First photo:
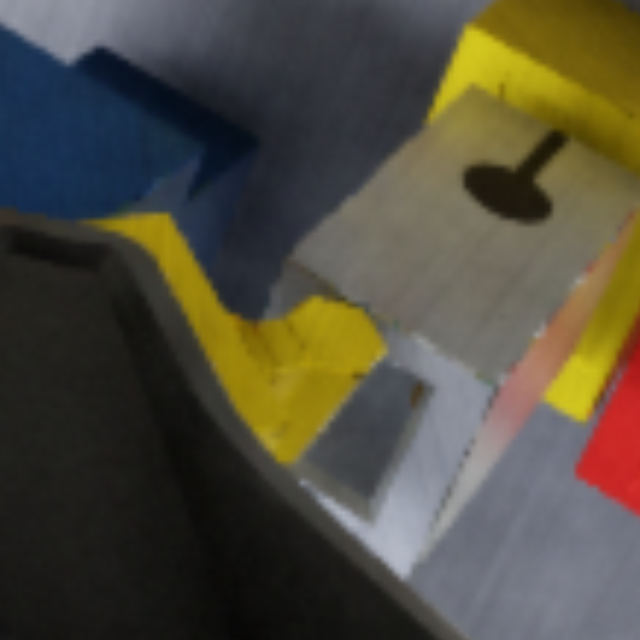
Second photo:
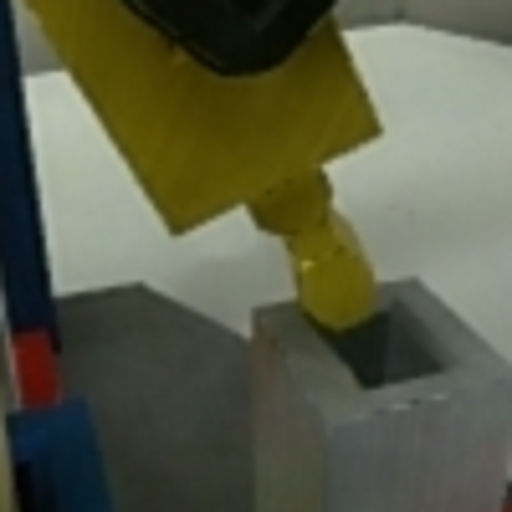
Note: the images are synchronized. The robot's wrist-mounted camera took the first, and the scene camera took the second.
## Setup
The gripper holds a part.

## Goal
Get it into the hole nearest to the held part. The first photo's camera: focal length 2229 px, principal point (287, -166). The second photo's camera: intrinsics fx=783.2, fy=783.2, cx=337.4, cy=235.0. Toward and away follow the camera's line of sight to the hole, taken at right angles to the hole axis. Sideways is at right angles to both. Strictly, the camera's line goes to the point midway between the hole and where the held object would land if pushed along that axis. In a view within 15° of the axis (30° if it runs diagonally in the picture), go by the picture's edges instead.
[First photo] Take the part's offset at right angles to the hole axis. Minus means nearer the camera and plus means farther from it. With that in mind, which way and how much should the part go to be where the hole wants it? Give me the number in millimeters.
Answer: +5 mm

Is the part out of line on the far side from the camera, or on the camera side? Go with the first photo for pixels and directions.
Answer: On the camera side, 5 mm.

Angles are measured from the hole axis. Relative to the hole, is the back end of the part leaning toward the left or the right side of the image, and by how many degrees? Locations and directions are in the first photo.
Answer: Toward the left side, 26 degrees

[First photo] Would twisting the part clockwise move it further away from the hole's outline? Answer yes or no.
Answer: Yes

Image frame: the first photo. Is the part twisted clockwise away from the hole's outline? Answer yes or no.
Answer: Yes
